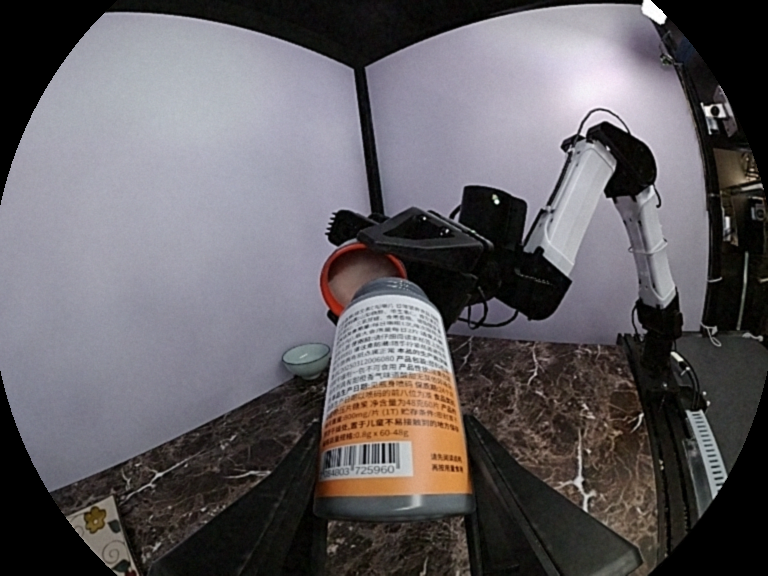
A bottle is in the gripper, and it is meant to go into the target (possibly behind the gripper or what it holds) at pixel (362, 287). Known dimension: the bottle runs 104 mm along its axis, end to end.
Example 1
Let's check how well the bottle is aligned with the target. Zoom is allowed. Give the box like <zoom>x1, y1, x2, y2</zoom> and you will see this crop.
<zoom>200, 120, 600, 520</zoom>
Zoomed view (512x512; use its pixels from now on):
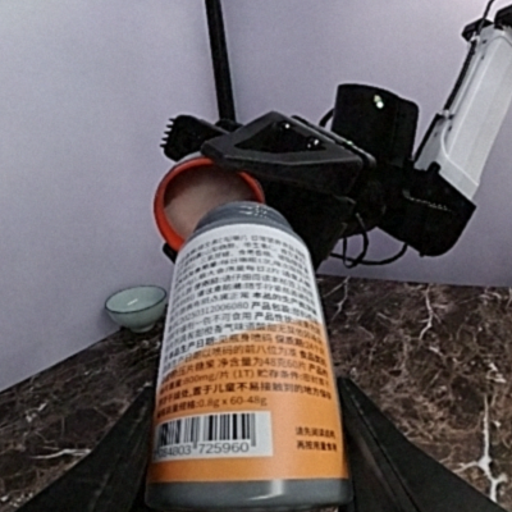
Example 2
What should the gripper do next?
Tilt the bottle's rear end 15° toward the camera, pivoting on its leading end. Move the bottle 15.7 mm left and 5.7 mm toward the camera. Then slide it straight in.
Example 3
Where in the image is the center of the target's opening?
(208, 214)
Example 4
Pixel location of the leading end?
(242, 240)
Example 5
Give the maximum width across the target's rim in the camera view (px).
103 px
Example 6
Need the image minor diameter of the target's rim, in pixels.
93 px
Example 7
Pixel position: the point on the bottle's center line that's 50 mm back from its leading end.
(245, 343)
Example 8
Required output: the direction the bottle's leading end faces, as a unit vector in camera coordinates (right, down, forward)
[0.00, -0.62, 0.79]
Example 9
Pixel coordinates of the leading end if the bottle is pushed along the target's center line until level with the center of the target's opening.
(242, 228)
